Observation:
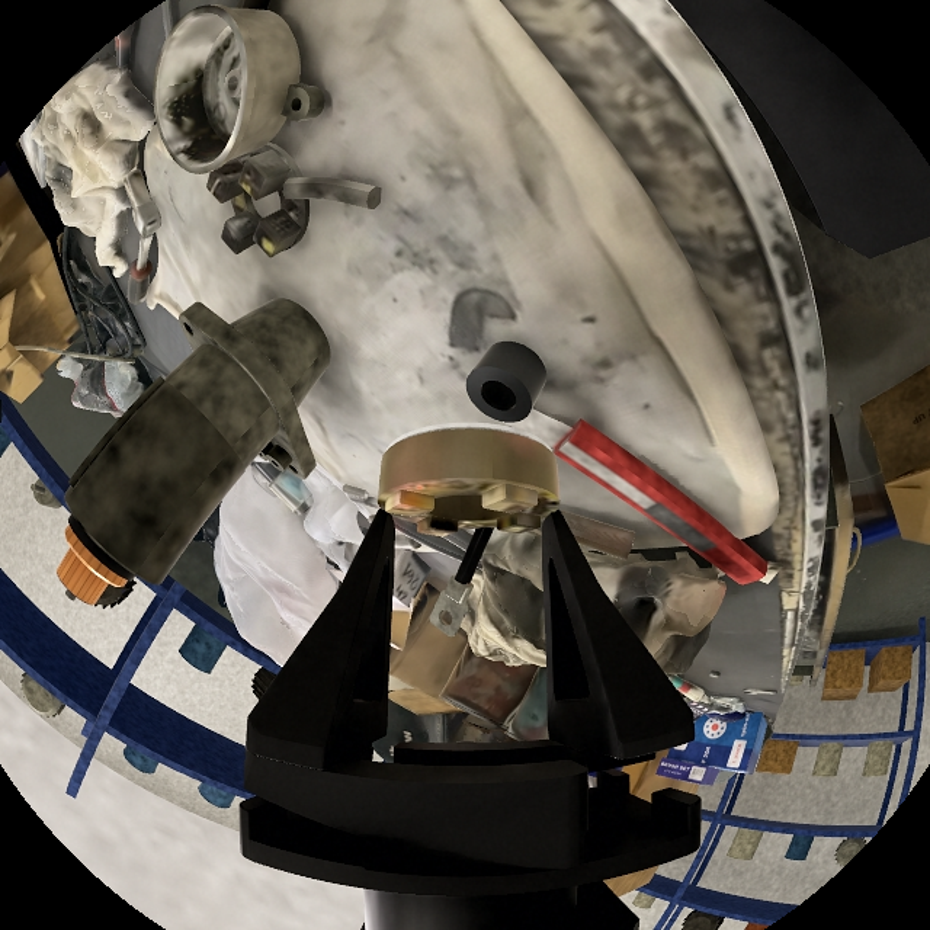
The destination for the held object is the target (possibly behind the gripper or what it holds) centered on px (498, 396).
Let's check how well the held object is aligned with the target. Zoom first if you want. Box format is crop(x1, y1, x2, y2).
crop(230, 210, 640, 620)
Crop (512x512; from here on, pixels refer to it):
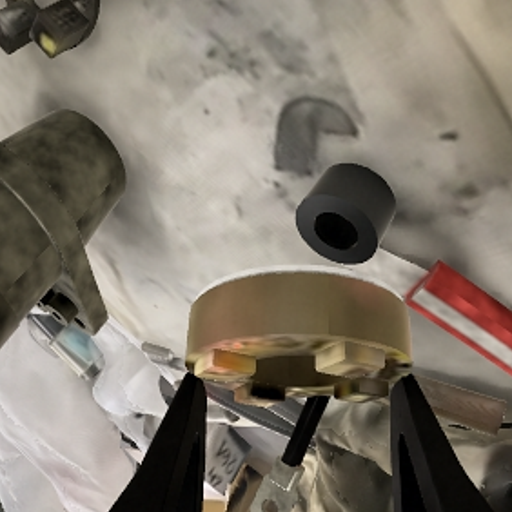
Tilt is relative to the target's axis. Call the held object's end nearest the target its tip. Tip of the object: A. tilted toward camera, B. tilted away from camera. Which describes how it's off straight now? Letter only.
A
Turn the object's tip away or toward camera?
away
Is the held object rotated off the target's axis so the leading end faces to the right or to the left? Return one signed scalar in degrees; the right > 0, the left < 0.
-28
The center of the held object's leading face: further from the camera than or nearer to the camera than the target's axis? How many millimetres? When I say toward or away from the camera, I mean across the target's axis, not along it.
Nearer, 1.2 mm
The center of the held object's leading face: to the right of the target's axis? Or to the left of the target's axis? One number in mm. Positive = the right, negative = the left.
3.4
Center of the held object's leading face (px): (299, 314)
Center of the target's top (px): (335, 231)
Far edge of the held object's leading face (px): (274, 346)
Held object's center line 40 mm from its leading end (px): (297, 478)
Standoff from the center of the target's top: 31.0 mm
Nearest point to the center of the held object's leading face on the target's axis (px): (286, 309)
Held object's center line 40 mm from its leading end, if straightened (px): (216, 451)
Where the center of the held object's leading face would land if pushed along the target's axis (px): (347, 235)
